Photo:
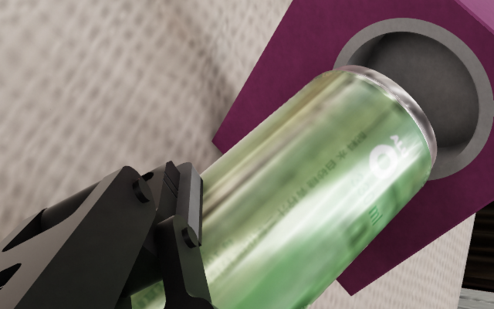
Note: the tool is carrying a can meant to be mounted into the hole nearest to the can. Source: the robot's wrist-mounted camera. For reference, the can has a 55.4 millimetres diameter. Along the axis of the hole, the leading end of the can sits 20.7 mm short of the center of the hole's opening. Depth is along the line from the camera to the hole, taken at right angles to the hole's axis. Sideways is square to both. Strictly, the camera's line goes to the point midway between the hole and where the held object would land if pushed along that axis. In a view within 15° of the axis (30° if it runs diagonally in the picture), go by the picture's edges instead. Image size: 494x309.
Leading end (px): (378, 121)
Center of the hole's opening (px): (403, 104)
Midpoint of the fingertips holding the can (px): (217, 258)
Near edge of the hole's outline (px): (461, 60)
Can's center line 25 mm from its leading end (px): (334, 162)
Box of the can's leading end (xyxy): [326, 63, 438, 173]
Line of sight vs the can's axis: 58°
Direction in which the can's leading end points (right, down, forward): [0.72, -0.62, 0.32]
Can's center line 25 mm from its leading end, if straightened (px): (344, 146)
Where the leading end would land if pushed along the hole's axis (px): (402, 103)

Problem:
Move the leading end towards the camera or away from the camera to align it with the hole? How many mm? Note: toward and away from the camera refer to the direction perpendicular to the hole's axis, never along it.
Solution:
0 mm

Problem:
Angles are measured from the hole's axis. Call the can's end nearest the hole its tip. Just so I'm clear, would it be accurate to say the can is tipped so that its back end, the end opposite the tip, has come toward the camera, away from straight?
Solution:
No

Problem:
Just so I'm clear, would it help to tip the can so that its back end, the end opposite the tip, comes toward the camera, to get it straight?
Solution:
Yes

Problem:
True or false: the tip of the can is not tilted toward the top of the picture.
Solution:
False

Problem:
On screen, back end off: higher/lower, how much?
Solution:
Lower, 6°
